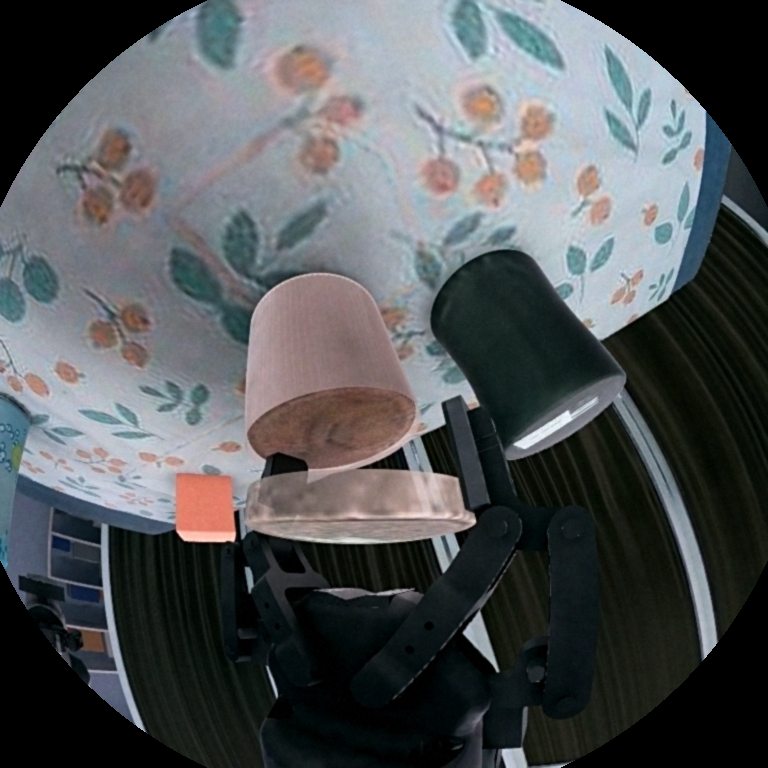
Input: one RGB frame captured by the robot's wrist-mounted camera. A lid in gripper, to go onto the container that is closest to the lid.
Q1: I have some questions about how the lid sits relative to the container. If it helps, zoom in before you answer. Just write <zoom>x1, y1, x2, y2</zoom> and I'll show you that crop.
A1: <zoom>180, 180, 570, 570</zoom>
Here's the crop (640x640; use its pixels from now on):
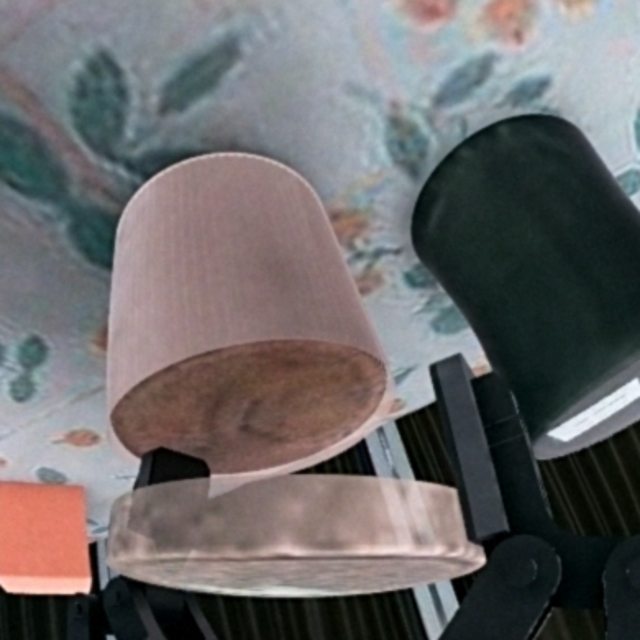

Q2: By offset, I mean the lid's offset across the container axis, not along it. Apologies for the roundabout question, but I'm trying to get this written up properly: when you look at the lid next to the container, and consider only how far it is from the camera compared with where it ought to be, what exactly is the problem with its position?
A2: It's too close to the camera

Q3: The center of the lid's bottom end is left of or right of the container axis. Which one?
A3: Right

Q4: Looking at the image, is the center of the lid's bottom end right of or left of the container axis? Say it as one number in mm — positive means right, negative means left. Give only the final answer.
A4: 4

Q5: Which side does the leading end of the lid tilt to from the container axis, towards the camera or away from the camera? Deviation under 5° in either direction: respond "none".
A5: none

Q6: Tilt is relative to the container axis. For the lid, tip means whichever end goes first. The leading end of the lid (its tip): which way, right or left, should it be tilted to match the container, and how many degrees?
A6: Left, 12°

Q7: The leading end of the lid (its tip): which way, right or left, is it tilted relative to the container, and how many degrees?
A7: Right, 12°

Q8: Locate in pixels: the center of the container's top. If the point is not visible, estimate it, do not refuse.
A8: [253, 421]

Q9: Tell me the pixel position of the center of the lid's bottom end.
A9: [295, 531]

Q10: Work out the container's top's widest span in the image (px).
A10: 276 px

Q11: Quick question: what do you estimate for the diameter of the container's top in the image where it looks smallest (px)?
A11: 132 px

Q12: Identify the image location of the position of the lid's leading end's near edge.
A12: [286, 474]

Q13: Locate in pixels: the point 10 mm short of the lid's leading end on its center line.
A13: [296, 575]

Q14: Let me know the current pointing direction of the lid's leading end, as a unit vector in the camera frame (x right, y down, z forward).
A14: [-0.04, -0.81, 0.58]

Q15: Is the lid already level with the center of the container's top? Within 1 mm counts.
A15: No

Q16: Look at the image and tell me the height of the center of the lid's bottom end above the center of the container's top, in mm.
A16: 33 mm

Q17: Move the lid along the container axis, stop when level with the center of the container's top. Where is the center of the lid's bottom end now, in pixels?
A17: [266, 405]
